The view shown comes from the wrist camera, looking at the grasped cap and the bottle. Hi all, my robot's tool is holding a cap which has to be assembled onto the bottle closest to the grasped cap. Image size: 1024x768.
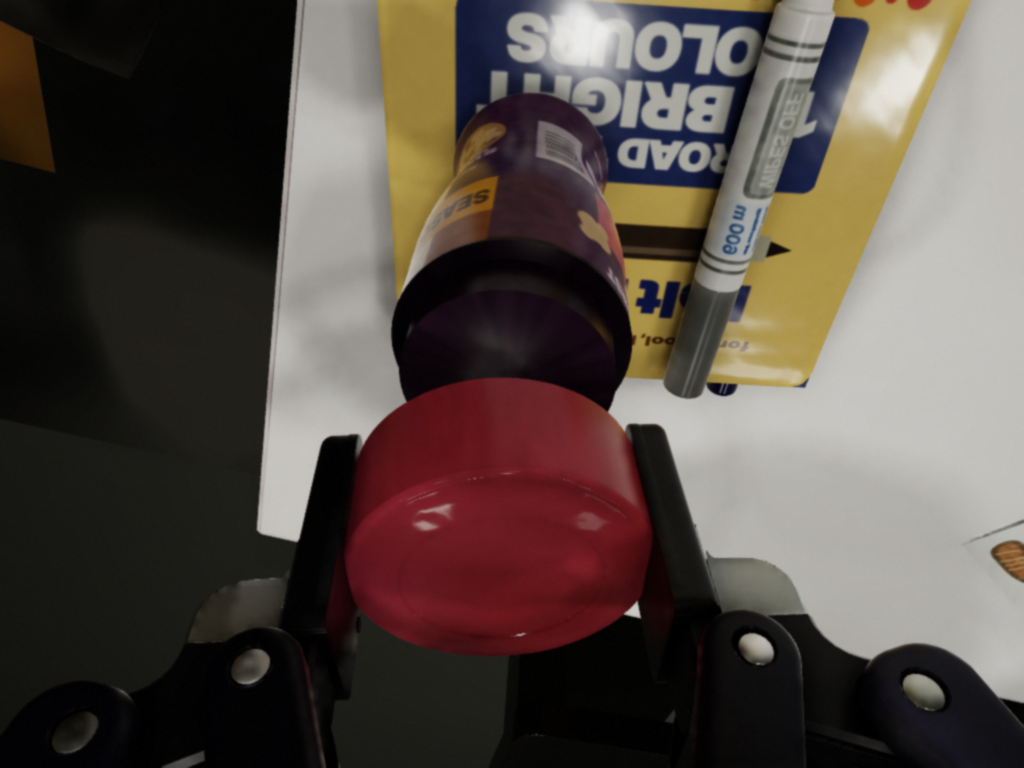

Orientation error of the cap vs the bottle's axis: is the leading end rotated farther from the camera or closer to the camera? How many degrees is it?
Closer, 0.7°
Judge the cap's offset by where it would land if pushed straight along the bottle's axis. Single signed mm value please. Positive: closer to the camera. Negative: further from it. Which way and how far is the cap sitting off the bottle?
-7.2
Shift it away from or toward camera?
Toward
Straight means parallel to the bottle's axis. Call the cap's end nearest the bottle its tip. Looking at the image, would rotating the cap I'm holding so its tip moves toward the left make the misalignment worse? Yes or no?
Yes
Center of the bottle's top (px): (506, 383)
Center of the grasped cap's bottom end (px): (496, 482)
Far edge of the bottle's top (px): (498, 460)
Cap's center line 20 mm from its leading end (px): (501, 578)
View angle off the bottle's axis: 39.1°
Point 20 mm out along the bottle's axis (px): (498, 456)
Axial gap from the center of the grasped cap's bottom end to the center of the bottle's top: 19.4 mm
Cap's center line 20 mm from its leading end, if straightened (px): (486, 577)
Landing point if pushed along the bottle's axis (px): (504, 411)
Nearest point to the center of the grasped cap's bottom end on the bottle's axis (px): (499, 453)
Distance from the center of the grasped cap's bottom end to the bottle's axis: 7.2 mm
